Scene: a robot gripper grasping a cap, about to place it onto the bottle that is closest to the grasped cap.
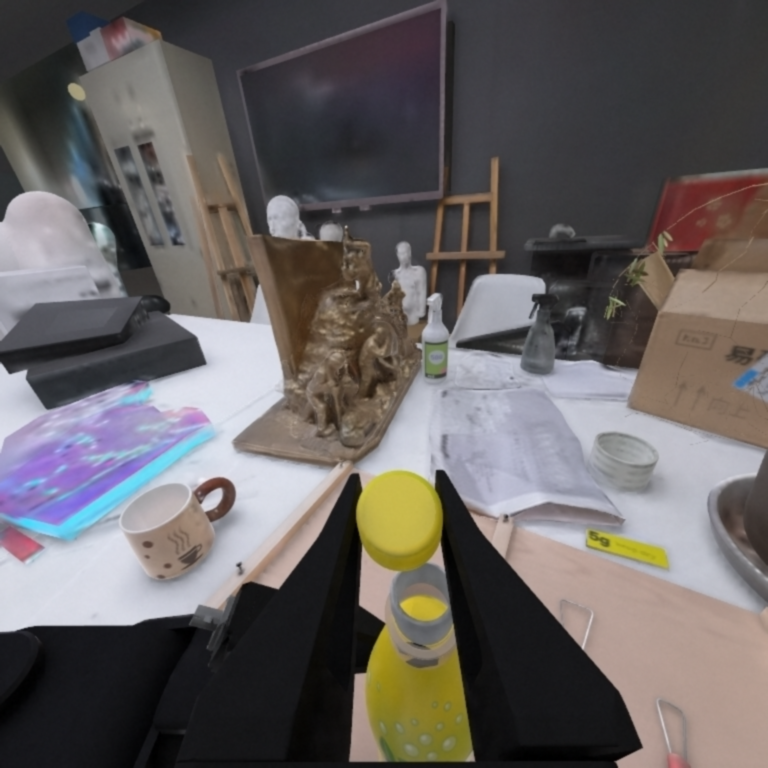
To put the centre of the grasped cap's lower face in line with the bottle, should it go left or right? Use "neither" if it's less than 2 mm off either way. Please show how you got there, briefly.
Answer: Lower end at [400, 525], bottle at [422, 589]
Gap along the axis ≈ 27.4 mm
Pushed straight on, it lands at [403, 569]
Its miss has a component of 18.5 px left
Scale that way ≈ 2.45 px/mm
Offset = 18.5 / 2.45 = 7.6 mm
Answer: right
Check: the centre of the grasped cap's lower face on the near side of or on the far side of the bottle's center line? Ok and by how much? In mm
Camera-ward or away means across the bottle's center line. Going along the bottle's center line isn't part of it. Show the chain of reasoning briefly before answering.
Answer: Lower end at [400, 525], bottle at [422, 589]
Gap along the axis ≈ 27.4 mm
Pushed straight on, it lands at [403, 569]
Its miss has a component of 21.0 px to the far side
Scale that way ≈ 2.47 px/mm
Offset = 21.0 / 2.47 = 8.5 mm
Answer: 8.5 mm to the far side
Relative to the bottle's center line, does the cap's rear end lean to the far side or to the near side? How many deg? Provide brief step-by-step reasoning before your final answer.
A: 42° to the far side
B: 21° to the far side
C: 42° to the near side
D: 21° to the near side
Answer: If it were straight, the cap would be seen about 38° from end-on
It's seen about 17° from end-on
Its rear end leans 38 - 17 = 21° to the near side, so its lower end points to the far side
Answer: D
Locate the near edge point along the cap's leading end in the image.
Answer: [401, 572]
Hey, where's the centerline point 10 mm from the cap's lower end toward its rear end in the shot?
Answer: [399, 516]
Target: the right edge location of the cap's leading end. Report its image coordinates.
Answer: [441, 524]
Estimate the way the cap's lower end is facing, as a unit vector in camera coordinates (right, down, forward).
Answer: [0.07, 0.65, 0.76]
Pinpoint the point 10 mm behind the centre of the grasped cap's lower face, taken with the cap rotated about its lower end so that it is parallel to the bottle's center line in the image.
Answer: [399, 507]
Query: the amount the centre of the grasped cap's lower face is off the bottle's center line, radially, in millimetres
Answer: 11.4
